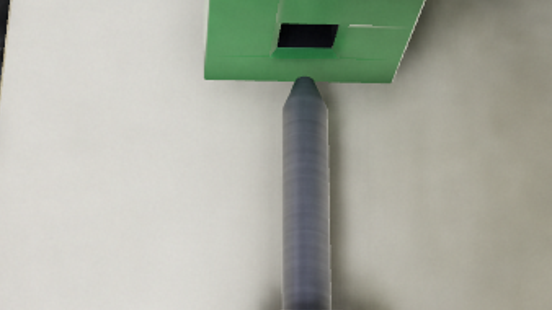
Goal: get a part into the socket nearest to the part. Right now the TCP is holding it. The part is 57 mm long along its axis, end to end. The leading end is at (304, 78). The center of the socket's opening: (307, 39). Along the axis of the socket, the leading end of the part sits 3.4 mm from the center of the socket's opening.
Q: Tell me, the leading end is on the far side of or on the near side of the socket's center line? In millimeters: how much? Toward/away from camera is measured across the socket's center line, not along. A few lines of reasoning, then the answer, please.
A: Leading end at (304, 78), socket at (307, 39)
Gap along the axis ≈ 3.4 mm
Pushed straight in, it lands at (304, 50)
Its miss has a component of 11.0 px to the far side
Scale that way ≈ 4.37 px/mm
Offset = 11.0 / 4.37 = 2.5 mm
=> far side, 2.5 mm
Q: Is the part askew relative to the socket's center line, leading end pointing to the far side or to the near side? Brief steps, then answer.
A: If it were straight, the part would be seen about 64° from end-on
It's seen about 60° from end-on
Its tail end leans 64 - 60 = 4° to the near side, so its leading end points to the far side
=> far side
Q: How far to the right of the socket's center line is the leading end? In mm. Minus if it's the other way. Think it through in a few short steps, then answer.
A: Leading end at (304, 78), socket at (307, 39)
Gap along the axis ≈ 3.4 mm
Pushed straight in, it lands at (304, 50)
Its miss has a component of 3.7 px left
Scale that way ≈ 9.19 px/mm
Offset = 3.7 / 9.19 = 0.4 mm
=> -0.4
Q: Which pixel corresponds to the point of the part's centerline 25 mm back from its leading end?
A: (306, 293)
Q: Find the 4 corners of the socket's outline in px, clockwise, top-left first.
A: (281, 24), (339, 25), (333, 53), (277, 52)
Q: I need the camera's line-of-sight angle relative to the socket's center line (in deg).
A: 62 deg
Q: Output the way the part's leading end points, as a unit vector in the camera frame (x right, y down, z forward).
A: [0.01, -0.94, 0.34]
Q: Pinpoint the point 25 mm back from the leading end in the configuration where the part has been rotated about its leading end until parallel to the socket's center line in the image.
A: (306, 298)
